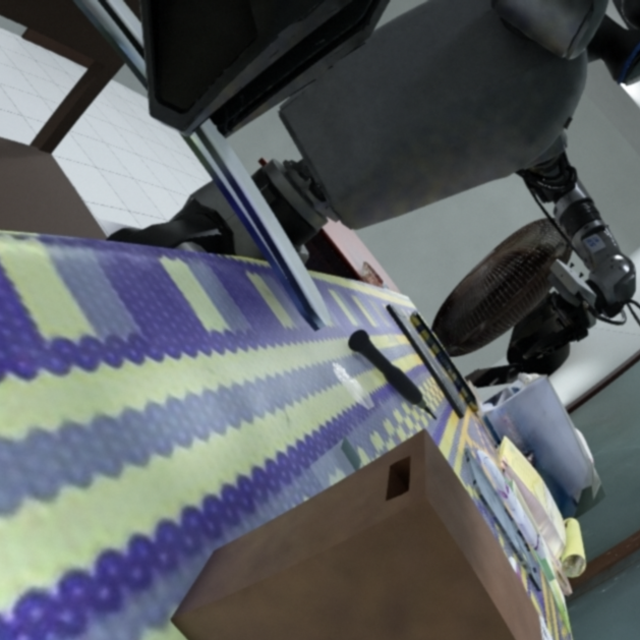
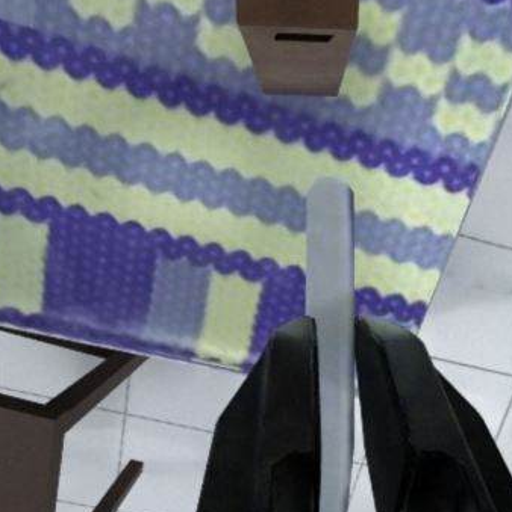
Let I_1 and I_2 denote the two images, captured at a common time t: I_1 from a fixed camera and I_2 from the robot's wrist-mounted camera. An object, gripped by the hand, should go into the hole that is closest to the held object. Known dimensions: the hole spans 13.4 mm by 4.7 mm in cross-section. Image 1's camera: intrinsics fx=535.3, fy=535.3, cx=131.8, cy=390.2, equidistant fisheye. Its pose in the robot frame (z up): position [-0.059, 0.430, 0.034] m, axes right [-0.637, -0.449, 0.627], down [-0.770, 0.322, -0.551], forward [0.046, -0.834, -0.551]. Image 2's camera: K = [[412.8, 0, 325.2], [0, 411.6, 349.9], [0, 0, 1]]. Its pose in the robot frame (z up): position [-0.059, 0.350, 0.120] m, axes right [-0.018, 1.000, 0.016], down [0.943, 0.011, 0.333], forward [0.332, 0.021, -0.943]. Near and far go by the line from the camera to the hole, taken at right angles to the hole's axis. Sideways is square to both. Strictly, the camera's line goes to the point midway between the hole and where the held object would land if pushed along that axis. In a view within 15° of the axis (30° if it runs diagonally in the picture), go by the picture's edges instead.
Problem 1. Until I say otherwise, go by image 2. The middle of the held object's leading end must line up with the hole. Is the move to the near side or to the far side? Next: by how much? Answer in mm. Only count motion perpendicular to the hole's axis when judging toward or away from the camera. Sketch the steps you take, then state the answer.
Image 2: leading end at (330, 177), hole at (303, 37)
Image 1: leading end at (323, 324), hole at (398, 477)
Let g be the gap along the axis, d the offset away from image 2's camera, and s the offset to the right in image 2
s ≈ 6.4 mm
In image 2 it looks 25.6 mm out along the axis: 0.95 g + 0.3 d - 0.01 s = 25.6
In image 1 it looks 4.7 mm across the axis (right is positive): -0.96 d - 0.29 s = 4.7
Solving: g = 29.2 mm, d = -6.8 mm
=> Far side, 6.8 mm
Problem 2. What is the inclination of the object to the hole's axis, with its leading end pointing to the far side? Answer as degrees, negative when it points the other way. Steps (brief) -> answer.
If it were straight, the object would be seen about 87° from end-on
It's seen about 77° from end-on
Its back end leans 87 - 77 = 10° to the near side, so its leading end points to the far side
=> 10
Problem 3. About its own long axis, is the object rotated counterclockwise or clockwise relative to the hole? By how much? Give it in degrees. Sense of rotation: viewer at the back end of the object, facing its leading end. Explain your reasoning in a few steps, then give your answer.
Across its leading end, its midline runs from (313, 177) to (347, 177)
Matched to the hole, that would run from (313, 176) to (347, 177)
So it's rolled about 2° counterclockwise
=> Counterclockwise, 2°
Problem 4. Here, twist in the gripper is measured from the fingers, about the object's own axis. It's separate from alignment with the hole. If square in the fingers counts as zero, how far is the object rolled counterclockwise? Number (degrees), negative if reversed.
3
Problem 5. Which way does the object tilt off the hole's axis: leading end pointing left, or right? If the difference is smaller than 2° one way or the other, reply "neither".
neither
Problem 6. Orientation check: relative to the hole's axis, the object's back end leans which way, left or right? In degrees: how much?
Right, 1°
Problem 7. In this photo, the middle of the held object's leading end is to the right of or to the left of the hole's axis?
Right
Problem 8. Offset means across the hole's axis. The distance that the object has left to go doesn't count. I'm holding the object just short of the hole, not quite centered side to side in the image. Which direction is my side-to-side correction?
Leftward.
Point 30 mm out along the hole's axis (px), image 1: (292, 337)
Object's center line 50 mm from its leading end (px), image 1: (140, 52)
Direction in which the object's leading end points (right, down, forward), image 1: [0.53, 0.85, 0.06]
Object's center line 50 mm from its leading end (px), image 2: (329, 386)
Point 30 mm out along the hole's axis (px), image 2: (303, 182)
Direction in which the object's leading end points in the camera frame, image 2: [0.00, -0.99, -0.17]
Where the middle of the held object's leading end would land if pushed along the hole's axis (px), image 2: (333, 26)
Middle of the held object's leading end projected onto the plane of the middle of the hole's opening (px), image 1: (433, 474)
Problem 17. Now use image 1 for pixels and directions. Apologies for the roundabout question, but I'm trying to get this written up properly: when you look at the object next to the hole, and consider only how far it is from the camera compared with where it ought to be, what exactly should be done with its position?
Move it farther from the camera
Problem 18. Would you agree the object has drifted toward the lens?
Yes
